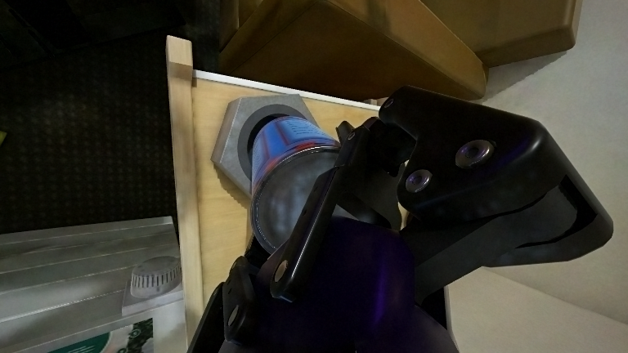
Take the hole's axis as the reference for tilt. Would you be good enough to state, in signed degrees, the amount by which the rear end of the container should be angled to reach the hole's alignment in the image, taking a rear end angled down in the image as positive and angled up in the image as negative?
-15°
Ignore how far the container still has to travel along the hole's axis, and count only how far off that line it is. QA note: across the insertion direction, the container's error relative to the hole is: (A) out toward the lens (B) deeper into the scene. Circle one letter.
A
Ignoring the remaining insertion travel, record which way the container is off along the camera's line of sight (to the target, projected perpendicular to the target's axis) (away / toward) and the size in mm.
Toward, 4.2 mm
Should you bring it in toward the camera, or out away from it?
Out away from it
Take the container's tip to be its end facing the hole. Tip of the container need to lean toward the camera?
Yes
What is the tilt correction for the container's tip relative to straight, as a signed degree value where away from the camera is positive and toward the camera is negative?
-20°
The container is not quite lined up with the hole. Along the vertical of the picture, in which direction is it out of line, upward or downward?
Downward
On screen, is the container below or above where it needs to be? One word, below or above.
below
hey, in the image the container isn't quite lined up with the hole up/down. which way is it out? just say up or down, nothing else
down
